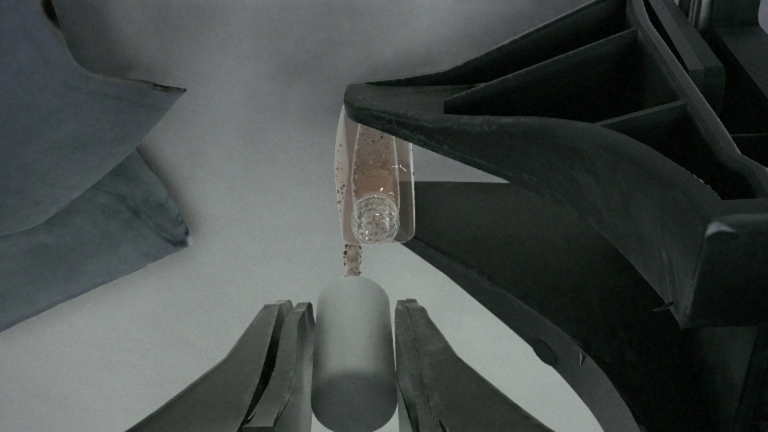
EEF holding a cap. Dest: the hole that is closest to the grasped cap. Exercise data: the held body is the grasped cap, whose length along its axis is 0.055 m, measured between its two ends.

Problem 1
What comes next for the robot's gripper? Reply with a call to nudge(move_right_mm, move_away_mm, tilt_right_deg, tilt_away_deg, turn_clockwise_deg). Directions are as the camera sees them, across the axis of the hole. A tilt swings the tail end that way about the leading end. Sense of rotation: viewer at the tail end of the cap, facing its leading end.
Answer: nudge(5.0, 2.3, -3, 8, 0)
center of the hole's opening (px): [374, 230]
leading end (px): [352, 247]
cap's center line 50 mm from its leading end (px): [353, 389]
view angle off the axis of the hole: 35.1 degrees
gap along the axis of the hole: 10.7 mm
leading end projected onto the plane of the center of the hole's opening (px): [354, 221]
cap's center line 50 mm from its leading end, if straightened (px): [336, 416]
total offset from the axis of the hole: 5.5 mm
